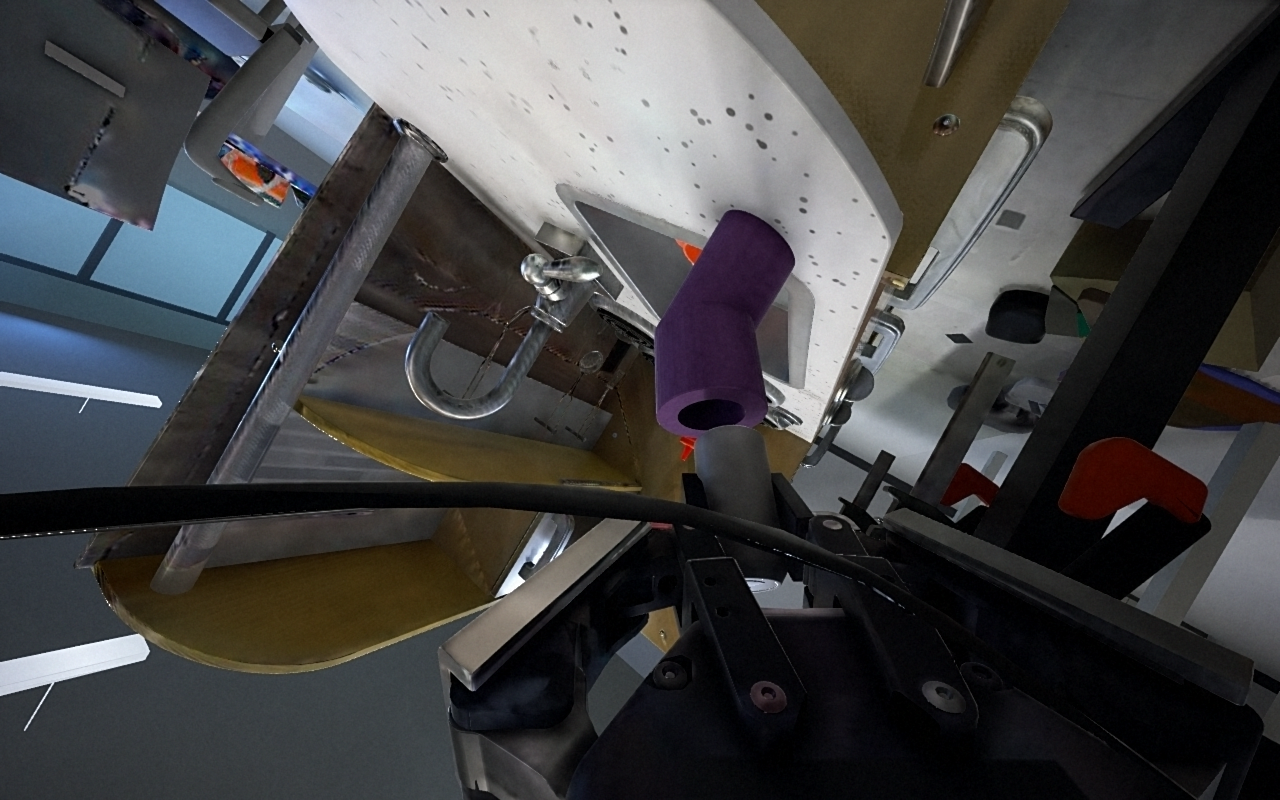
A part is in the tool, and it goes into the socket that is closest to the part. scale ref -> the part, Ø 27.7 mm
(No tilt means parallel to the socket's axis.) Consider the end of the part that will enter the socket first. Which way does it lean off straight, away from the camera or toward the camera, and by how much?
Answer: Away from the camera, 6°

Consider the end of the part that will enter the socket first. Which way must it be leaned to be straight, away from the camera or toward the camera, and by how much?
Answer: Toward the camera, 6°

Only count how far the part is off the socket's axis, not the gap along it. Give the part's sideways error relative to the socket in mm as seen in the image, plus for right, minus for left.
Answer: +5.7 mm

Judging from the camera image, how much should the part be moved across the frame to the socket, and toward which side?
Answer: 5.7 mm toward the left

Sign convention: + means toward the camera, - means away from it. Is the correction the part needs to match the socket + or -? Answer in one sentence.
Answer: The correction is -.

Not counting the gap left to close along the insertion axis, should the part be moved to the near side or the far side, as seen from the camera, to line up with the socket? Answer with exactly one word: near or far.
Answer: far

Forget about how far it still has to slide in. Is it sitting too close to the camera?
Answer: Yes
